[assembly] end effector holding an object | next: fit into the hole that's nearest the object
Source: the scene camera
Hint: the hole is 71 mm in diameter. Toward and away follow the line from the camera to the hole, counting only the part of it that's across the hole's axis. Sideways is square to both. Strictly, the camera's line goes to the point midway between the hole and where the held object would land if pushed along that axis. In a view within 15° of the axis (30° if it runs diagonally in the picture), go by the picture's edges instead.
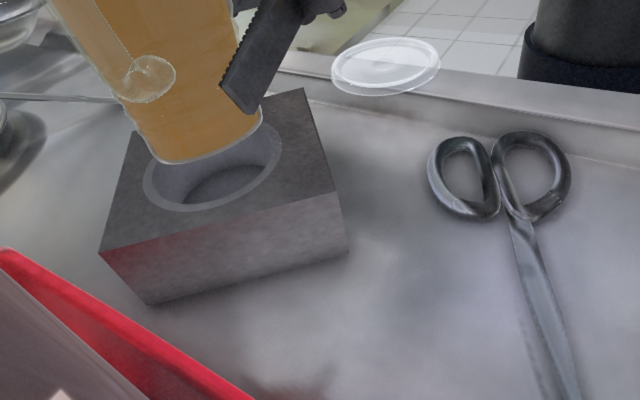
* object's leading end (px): (210, 137)
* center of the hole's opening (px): (212, 158)
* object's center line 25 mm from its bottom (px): (191, 95)
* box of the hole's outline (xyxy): [152, 122, 272, 204]
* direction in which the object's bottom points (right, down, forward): [0.27, 0.80, 0.53]
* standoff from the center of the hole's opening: 8.8 mm
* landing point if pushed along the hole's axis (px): (216, 149)

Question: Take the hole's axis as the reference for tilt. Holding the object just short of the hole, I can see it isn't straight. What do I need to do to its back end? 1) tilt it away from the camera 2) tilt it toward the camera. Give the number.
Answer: 2

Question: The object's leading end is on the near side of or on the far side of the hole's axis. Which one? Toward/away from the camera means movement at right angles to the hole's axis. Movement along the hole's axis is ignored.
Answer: far side

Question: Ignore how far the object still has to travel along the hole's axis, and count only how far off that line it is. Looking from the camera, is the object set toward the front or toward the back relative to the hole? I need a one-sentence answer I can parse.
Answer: It is set toward the back.

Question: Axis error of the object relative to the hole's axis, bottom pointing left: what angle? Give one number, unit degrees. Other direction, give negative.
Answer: 0

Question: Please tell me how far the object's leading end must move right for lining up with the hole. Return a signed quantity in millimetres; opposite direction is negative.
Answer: -4.2

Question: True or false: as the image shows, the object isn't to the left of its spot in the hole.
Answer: True
